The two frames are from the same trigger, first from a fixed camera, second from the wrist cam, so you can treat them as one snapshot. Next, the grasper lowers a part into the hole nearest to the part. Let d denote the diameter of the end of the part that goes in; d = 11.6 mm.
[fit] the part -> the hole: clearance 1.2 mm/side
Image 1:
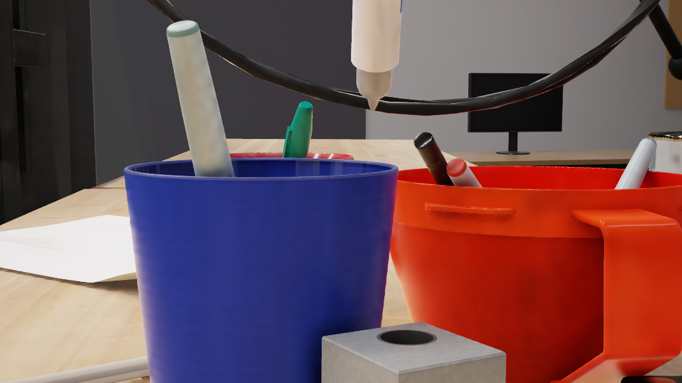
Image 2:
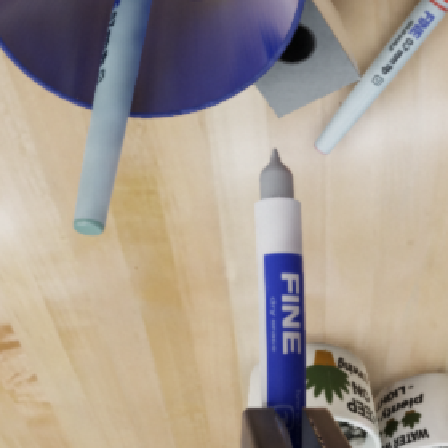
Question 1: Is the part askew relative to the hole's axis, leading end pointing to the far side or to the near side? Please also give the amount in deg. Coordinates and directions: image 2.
33 deg to the near side

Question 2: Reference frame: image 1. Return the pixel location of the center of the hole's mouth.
(406, 337)

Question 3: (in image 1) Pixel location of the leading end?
(372, 110)

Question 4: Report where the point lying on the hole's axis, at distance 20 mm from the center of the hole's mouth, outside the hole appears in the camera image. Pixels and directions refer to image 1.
(407, 261)

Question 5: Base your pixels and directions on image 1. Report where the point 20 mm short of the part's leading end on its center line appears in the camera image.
(375, 41)

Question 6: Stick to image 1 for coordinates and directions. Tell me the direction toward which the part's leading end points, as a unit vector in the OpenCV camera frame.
[-0.01, 0.77, 0.64]

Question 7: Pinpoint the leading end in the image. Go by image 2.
(274, 148)

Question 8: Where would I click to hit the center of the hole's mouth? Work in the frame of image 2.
(291, 43)

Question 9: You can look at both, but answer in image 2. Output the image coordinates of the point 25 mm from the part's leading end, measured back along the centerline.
(279, 243)

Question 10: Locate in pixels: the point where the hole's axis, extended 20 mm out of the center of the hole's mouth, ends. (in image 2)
(297, 73)

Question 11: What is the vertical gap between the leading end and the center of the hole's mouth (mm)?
58.9

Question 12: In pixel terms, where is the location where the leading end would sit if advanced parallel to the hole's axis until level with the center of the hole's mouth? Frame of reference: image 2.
(262, 44)

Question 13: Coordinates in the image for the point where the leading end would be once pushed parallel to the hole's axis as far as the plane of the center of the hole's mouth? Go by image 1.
(370, 337)

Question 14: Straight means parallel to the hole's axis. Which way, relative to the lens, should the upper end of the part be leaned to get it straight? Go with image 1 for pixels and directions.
Away from the lens

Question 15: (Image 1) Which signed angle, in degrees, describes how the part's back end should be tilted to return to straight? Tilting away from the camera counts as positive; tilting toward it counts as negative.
+34°

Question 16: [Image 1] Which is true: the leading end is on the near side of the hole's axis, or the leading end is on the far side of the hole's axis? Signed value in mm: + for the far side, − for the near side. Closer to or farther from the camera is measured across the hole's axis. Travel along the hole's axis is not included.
-1.0

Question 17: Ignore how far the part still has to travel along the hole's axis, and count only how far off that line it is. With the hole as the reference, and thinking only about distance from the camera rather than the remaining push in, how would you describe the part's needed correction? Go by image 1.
Further from the camera
